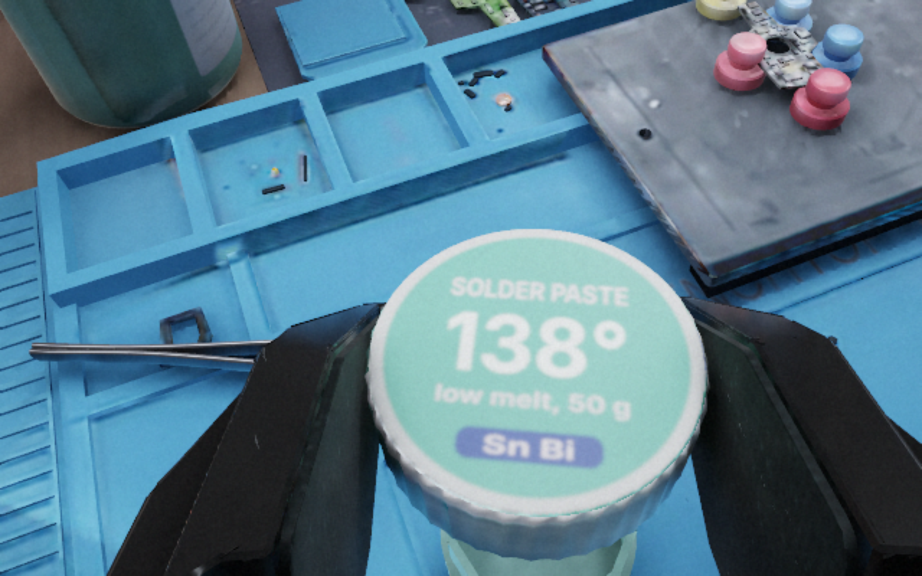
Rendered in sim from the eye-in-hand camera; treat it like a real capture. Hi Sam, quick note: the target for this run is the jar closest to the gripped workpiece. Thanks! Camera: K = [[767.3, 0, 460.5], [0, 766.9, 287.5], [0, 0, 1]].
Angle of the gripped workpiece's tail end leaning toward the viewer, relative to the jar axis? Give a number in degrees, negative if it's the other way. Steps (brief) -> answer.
If it were straight, the gripped workpiece would be seen about 27° from end-on
It's seen about 29° from end-on
Its tail end leans 29 - 27 = 2° away from the viewer, so its bottom points toward the viewer
Answer: -2

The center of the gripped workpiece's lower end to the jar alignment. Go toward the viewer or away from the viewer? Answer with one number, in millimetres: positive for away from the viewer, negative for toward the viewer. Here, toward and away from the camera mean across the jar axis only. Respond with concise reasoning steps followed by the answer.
Bottom at (531, 406), jar at (539, 511)
Gap along the axis ≈ 42.1 mm
Pushed straight on, it lands at (524, 519)
Its miss has a component of 10.2 px toward the viewer
Scale that way ≈ 5.85 px/mm
Offset = 10.2 / 5.85 = 1.7 mm
Answer: 1.7

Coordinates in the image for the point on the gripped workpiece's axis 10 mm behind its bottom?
(534, 363)

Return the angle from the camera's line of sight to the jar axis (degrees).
19

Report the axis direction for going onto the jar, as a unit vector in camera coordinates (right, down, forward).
[0.05, 0.58, 0.81]

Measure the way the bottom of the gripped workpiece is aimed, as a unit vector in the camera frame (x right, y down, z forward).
[0.04, 0.61, 0.79]

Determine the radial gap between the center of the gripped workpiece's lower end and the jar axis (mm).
2.9
